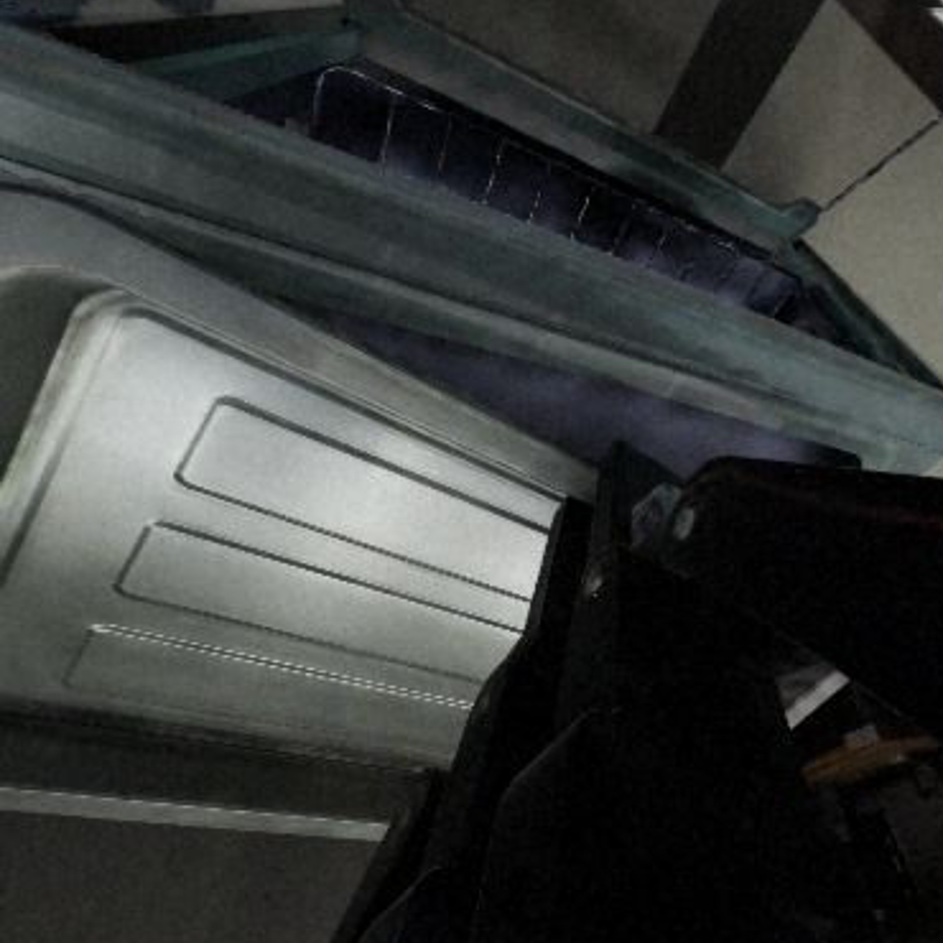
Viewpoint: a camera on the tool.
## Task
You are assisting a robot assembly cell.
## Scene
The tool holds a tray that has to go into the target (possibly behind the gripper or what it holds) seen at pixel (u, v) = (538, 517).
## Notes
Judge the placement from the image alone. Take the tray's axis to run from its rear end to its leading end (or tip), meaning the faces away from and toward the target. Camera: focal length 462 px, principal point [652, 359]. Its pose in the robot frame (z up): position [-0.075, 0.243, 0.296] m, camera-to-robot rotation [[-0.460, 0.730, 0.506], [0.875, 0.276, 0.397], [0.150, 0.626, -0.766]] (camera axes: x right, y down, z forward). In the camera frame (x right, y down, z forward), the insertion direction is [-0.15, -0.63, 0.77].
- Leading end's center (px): [469, 641]
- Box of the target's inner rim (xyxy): [107, 239, 878, 618]
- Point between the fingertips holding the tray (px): [621, 499]
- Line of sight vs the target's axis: 57°
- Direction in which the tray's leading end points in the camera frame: [-0.19, -0.42, 0.89]
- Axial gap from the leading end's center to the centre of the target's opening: 3.88 cm
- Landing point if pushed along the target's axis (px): [486, 519]

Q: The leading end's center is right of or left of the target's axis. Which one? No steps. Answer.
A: Left

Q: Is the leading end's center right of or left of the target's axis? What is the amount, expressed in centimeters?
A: Left, 1.75 cm

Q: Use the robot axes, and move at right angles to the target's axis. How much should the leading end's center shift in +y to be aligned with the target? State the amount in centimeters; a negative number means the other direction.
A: 1.67

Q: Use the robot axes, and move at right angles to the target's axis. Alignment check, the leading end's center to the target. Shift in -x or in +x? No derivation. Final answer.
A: -x

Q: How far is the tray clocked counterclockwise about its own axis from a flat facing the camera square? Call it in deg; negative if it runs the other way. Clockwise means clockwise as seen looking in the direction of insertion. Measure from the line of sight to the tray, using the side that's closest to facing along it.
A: -24

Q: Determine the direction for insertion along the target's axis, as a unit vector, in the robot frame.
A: [0.00, 0.00, -1.00]

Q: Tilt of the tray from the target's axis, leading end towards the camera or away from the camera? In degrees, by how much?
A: Away, 14°

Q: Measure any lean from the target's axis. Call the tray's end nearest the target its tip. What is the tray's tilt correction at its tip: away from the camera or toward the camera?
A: The tip needs 14° toward the camera.

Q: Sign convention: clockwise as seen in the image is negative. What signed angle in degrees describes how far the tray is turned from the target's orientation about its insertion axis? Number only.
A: -13

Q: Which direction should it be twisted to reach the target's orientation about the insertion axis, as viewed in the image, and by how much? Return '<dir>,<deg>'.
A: counterclockwise,13

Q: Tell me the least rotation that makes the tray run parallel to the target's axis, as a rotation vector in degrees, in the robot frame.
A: [-4, 13, 0]

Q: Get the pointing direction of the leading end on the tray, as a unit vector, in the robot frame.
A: [0.23, 0.07, -0.97]
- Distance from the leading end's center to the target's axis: 1.75 cm
